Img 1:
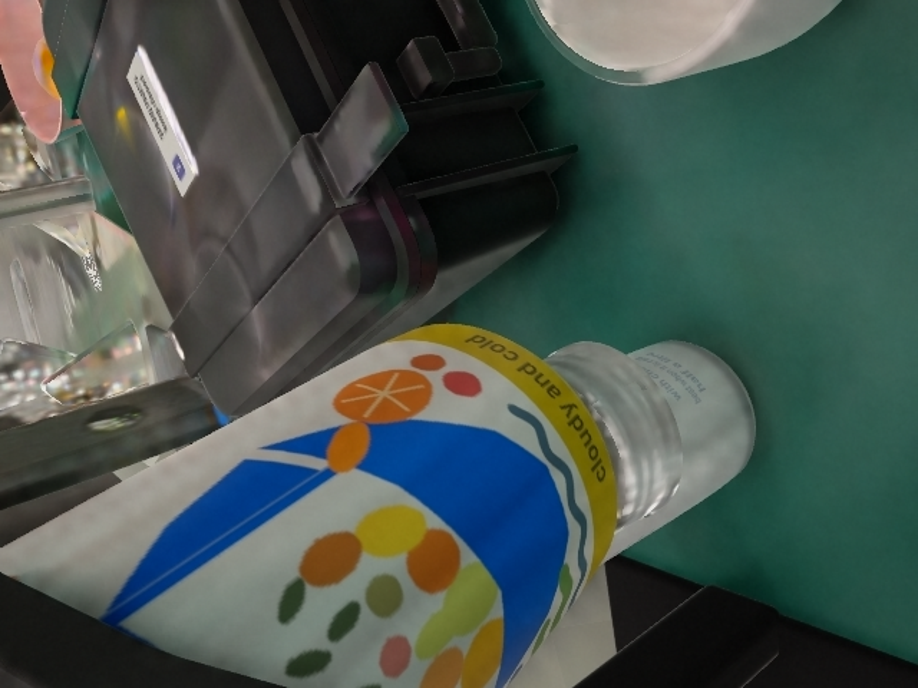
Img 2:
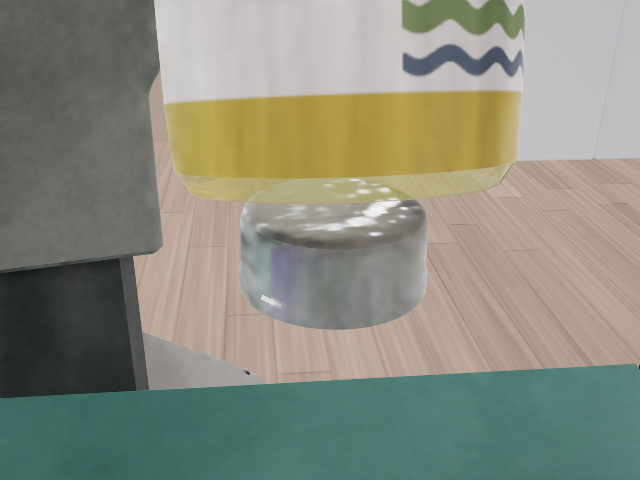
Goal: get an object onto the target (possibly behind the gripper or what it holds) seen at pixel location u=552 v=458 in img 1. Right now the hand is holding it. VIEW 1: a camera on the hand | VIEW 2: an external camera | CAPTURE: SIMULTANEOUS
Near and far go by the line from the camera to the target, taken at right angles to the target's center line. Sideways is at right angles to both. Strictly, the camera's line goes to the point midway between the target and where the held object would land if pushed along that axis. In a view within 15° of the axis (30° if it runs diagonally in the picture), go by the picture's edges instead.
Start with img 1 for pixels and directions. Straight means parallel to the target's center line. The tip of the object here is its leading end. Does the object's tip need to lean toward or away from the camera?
It needs to lean toward the camera.

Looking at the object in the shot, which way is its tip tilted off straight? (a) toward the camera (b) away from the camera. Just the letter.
b

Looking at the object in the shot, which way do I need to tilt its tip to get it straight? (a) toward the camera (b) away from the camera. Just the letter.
a

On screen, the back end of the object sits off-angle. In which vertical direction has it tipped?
Down

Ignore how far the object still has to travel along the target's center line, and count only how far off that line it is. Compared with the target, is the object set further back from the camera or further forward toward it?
Further back

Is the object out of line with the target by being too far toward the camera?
No

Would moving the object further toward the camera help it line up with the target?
Yes

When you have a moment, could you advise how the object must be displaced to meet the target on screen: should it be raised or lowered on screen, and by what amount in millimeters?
Lowered, 6.5 mm
